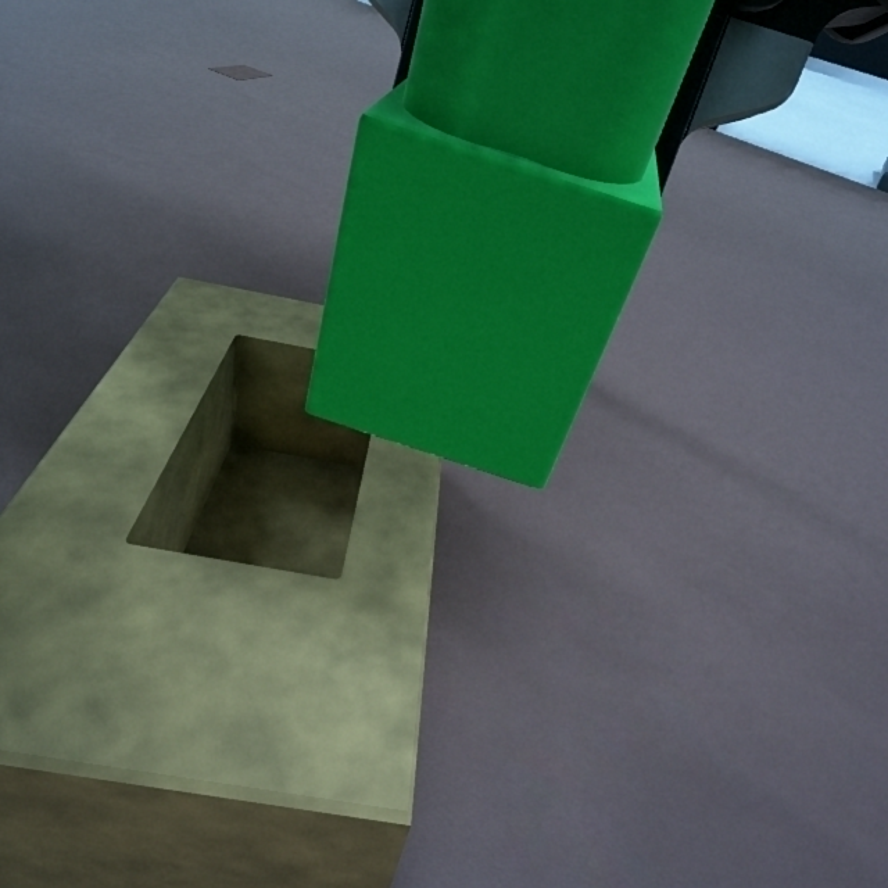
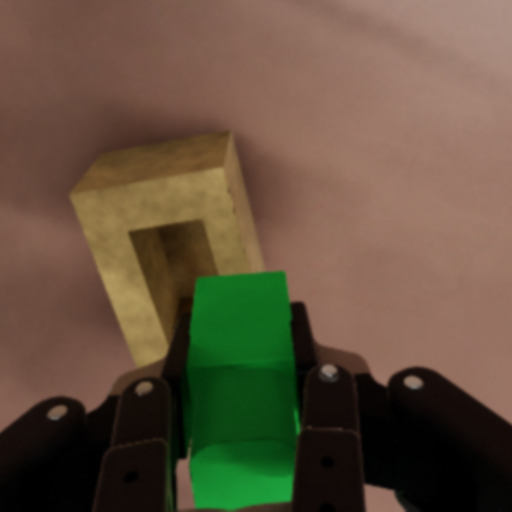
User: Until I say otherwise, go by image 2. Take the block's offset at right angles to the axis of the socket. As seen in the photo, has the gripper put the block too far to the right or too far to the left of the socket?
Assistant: It has put it too far to the right.

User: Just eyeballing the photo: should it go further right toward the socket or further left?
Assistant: It should go further left.

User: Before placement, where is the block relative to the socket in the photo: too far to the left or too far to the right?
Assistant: It's too far to the right.

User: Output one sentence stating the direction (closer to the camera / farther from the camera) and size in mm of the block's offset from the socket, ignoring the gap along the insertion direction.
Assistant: The block is 4.5 mm closer to the camera.

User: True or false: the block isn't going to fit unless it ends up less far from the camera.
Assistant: False

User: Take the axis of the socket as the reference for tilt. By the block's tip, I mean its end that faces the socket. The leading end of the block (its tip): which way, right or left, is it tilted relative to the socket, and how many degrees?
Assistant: Left, 3°

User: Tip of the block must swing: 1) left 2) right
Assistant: 2

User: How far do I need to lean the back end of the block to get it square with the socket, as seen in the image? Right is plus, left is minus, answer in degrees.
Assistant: -3°

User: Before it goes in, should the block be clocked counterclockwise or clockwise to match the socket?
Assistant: counterclockwise
